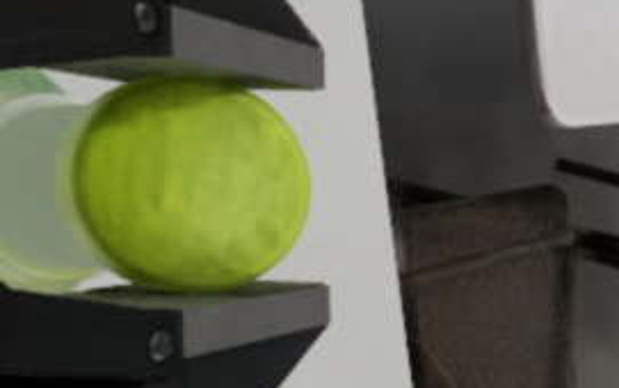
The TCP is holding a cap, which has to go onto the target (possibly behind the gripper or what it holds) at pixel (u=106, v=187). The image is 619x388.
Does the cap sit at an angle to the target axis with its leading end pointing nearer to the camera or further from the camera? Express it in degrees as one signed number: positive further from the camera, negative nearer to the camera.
+25

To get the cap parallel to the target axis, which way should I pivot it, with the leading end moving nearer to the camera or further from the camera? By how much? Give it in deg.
25 degrees nearer

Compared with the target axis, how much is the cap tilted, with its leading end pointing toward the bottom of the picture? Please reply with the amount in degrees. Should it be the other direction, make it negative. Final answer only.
+1

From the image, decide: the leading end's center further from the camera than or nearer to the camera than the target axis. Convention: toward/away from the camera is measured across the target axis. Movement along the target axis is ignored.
Nearer

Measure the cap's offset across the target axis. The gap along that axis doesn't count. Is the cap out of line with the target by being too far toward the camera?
Yes
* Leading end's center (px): [180, 185]
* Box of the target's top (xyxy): [21, 102, 178, 269]
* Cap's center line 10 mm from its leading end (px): [200, 184]
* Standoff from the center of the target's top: 0.0220 m
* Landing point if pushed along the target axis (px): [77, 187]
